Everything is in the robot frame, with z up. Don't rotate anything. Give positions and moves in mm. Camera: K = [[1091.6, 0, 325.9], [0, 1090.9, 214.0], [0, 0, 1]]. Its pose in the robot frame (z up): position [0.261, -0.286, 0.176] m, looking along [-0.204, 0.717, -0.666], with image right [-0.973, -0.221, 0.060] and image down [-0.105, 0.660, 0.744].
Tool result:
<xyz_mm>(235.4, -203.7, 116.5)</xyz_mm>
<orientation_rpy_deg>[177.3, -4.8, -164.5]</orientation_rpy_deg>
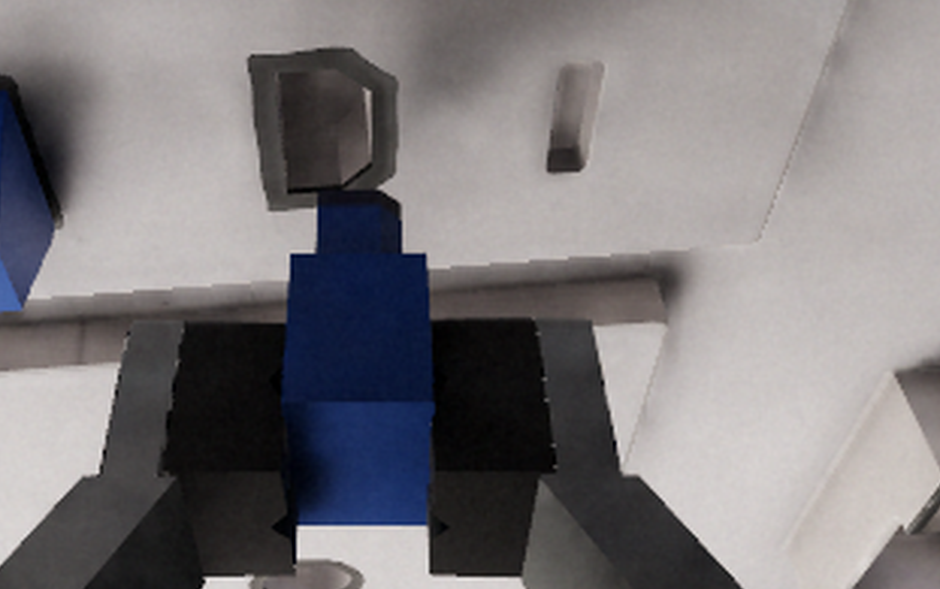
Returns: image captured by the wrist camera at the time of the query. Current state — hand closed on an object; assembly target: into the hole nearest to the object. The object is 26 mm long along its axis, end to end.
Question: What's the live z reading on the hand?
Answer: 116.5
